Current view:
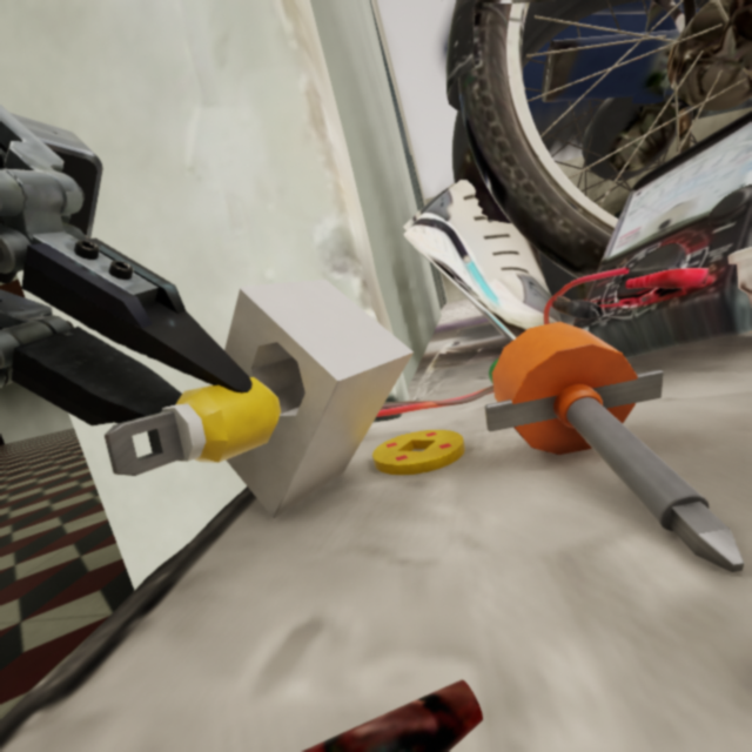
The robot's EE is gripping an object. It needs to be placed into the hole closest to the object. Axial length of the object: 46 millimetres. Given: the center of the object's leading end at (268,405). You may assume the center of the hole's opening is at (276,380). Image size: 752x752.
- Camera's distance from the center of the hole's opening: 14.1 cm
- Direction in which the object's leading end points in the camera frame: [0.53, -0.17, 0.83]
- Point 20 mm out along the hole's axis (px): (225,397)
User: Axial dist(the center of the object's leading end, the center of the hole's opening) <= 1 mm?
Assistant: No
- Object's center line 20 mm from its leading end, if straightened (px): (211,427)
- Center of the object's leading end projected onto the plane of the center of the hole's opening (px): (291,396)
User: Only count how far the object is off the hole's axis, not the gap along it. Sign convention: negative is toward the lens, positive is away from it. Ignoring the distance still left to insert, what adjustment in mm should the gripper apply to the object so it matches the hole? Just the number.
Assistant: 4.3
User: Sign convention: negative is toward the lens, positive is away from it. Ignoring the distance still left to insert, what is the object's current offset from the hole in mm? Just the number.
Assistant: -4.3
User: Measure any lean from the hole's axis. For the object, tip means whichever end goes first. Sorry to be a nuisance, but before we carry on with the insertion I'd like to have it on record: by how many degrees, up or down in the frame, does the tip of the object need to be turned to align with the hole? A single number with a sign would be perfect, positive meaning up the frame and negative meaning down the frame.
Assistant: +3°
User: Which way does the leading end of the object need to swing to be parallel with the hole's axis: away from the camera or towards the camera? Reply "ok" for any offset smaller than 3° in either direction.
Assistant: Towards
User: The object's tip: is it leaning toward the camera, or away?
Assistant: away
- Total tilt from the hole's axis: 7°
